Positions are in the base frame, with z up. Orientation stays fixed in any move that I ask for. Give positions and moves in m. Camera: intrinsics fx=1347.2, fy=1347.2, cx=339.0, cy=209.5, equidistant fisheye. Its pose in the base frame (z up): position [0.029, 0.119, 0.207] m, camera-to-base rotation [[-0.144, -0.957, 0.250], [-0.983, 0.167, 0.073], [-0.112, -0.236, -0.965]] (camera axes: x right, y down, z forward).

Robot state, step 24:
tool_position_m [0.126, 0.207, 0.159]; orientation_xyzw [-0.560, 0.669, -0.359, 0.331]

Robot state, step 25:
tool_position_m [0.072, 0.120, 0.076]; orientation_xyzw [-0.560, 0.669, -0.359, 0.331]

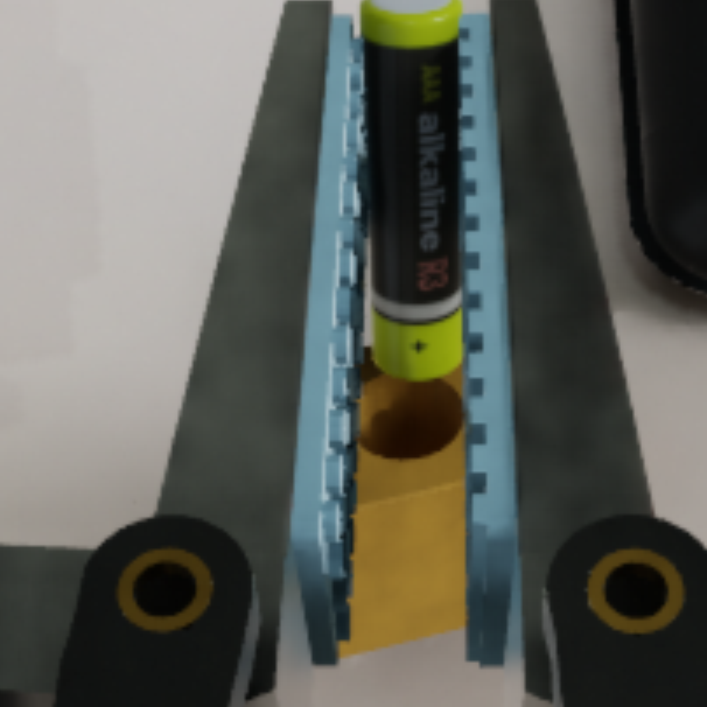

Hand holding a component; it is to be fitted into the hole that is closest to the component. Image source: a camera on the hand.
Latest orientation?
[-0.560, 0.669, -0.359, 0.331]
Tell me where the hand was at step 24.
[0.126, 0.207, 0.159]
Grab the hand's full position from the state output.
[0.072, 0.120, 0.076]
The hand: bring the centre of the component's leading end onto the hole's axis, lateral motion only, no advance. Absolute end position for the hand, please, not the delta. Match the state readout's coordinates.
[0.067, 0.122, 0.080]
